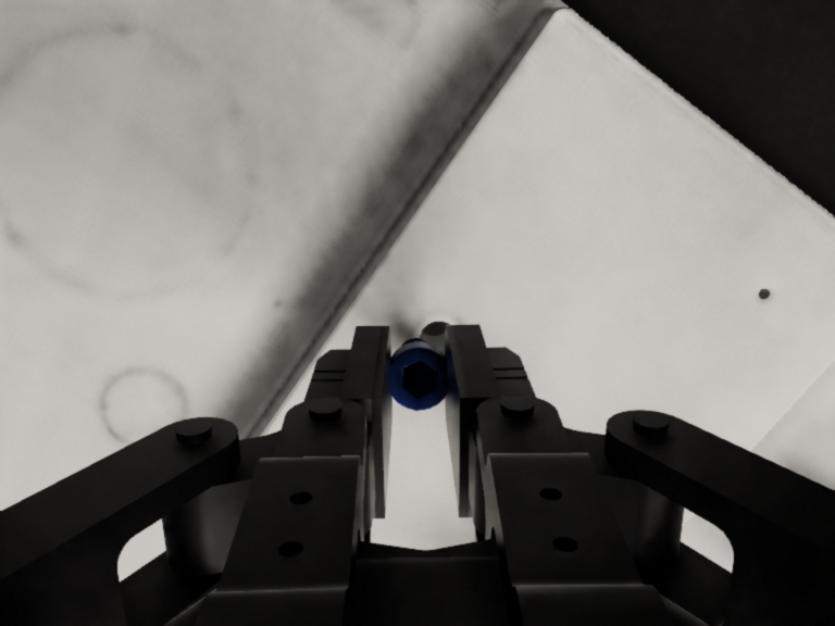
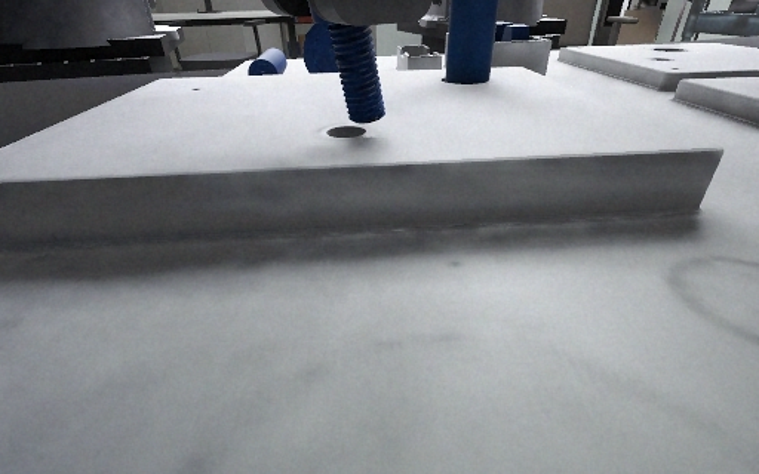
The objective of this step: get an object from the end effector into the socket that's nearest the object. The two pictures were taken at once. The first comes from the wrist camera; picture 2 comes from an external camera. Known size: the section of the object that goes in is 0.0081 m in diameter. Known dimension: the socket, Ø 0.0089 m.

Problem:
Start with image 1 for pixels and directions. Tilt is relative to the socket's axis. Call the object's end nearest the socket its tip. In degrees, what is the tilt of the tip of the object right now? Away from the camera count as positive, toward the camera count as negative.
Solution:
+12.4°
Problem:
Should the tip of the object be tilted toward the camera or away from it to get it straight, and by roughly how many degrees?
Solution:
Toward the camera, 12.4°
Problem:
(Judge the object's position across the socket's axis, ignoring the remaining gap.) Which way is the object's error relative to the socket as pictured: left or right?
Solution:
Left
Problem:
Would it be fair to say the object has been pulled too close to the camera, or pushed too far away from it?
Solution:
pushed
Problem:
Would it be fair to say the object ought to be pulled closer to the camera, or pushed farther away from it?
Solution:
pulled
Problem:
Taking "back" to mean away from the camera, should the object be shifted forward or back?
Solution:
forward
